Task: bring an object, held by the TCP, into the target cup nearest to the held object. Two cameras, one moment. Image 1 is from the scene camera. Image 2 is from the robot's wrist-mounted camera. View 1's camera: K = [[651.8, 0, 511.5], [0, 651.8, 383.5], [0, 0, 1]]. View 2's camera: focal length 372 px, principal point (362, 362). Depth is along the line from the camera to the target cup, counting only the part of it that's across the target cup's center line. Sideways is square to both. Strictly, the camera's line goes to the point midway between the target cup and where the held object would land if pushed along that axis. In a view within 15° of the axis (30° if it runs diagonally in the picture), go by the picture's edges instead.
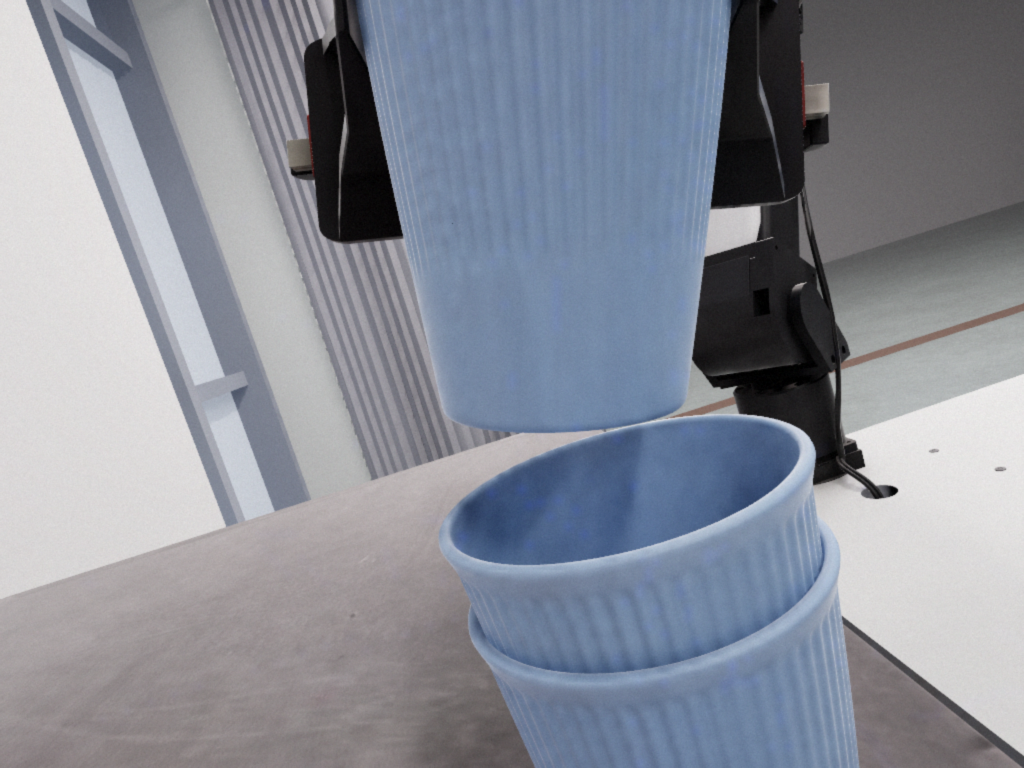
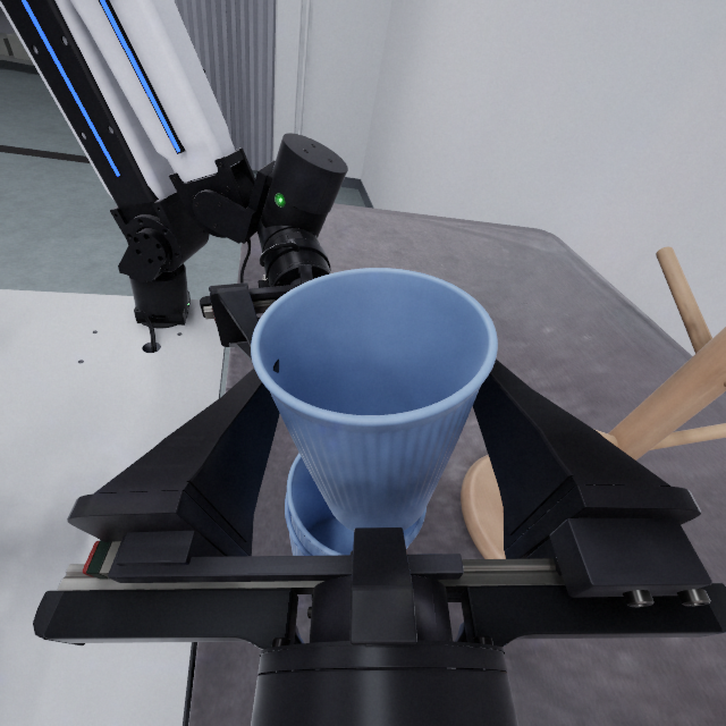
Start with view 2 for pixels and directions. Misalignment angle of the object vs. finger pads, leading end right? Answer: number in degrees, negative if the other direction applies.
+1

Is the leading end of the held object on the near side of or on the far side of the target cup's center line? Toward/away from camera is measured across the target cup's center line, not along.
near side

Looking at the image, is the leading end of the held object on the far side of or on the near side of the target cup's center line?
near side

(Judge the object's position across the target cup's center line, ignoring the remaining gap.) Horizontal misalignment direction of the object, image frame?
right

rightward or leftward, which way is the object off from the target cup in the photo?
rightward

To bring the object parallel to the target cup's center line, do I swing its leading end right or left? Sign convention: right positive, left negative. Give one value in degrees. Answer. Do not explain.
-13

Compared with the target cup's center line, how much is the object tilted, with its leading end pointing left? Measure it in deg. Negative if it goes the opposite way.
-13
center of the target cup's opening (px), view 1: (614, 477)
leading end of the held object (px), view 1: (563, 403)
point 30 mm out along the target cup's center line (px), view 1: (577, 348)
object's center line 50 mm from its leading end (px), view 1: (551, 181)
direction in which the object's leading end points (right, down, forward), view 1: [0.07, 0.98, 0.18]
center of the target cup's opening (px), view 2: (359, 485)
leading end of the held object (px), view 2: (377, 485)
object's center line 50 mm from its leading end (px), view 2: (375, 428)
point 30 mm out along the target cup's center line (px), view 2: (369, 458)
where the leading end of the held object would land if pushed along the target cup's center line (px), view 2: (370, 500)
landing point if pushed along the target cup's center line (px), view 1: (583, 473)

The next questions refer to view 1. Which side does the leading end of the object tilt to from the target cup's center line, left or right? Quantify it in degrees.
left, 13°

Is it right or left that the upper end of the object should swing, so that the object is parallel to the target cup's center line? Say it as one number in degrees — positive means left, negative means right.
+13
